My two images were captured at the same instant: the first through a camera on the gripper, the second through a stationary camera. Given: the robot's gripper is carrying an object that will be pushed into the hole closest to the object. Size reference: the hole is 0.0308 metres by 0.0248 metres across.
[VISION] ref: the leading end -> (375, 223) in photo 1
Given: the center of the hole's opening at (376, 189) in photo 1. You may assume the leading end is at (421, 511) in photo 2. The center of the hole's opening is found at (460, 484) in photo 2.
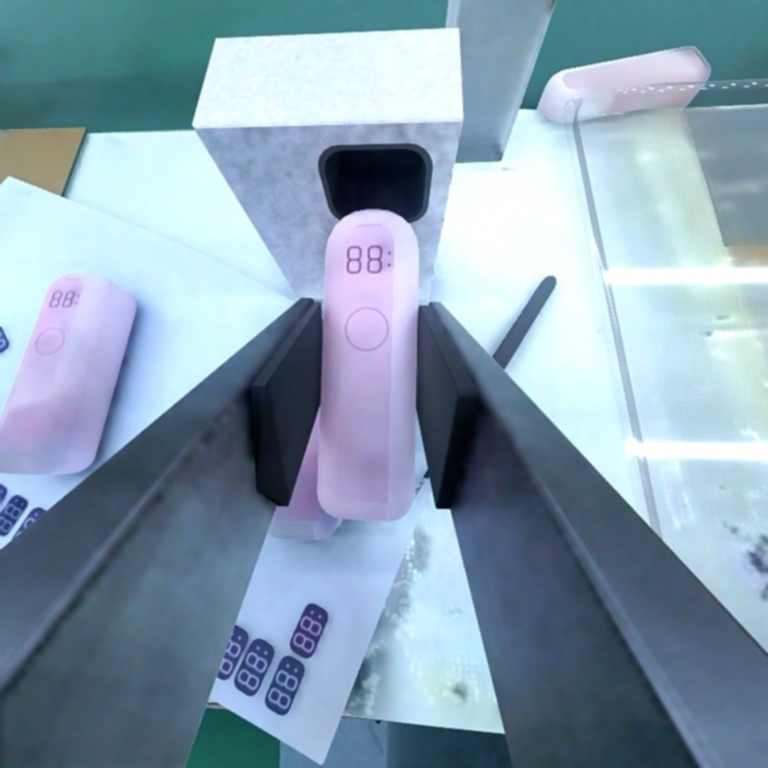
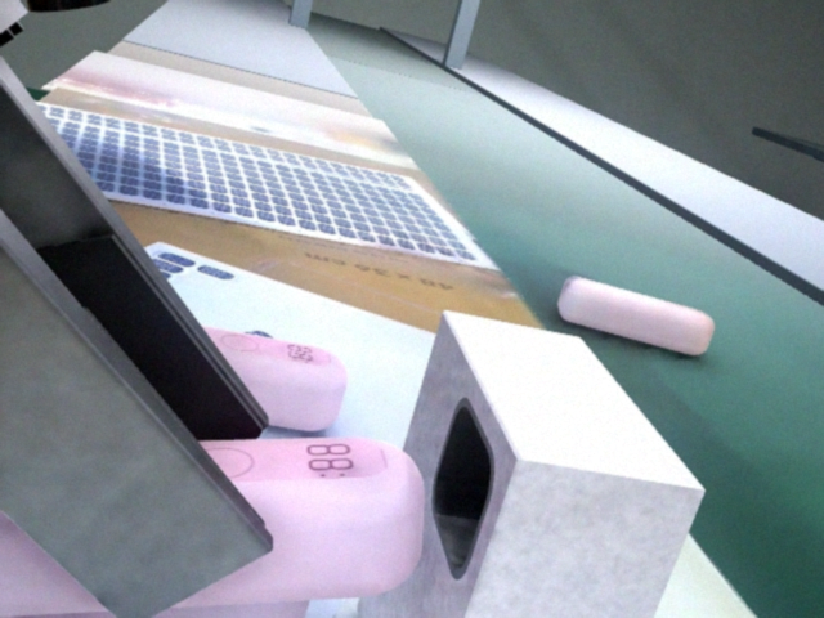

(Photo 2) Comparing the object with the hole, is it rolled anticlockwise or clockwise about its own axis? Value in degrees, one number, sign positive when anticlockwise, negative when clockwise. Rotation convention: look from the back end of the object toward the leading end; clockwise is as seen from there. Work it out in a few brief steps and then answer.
Across its leading end, its midline runs from (419, 553) to (424, 468)
Matched to the hole, that would run from (419, 552) to (424, 469)
So it's rolled about 2° anticlockwise
=> 2
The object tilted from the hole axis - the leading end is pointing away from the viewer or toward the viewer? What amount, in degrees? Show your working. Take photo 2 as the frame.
If it were straight, the object would be seen about 74° from end-on
It's seen about 81° from end-on
Its back end leans 81 - 74 = 7° away from the viewer, so its leading end points toward the viewer
=> 7° toward
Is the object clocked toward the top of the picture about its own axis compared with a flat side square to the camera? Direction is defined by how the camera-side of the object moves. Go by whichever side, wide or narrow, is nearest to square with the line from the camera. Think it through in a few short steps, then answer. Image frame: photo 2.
Across its leading end, its midline runs from (419, 553) to (424, 468)
Square to the camera, that would run from (423, 560) to (419, 462)
So it's rolled about 30° toward the bottom of the picture
=> no
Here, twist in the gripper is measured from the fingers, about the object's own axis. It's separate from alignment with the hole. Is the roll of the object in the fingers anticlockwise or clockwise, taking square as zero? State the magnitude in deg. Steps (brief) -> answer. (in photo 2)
Across its leading end, its midline runs from (419, 553) to (424, 468)
Square in the fingers, that would run from (418, 549) to (425, 471)
So it's rolled about 7° anticlockwise
=> 7° anticlockwise
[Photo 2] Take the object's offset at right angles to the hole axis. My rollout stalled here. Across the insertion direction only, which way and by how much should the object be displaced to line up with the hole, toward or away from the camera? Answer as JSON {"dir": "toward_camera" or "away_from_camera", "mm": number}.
{"dir": "toward_camera", "mm": 4.4}
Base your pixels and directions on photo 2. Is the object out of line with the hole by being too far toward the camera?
No
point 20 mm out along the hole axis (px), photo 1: (373, 241)
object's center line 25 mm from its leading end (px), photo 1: (373, 295)
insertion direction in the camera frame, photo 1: [0.03, -0.97, 0.26]
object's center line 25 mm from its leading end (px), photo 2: (295, 516)
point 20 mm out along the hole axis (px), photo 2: (362, 469)
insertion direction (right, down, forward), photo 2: [0.95, 0.19, 0.23]
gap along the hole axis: 5.8 mm
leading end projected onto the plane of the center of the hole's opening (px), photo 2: (449, 515)
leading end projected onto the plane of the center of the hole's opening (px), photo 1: (376, 209)
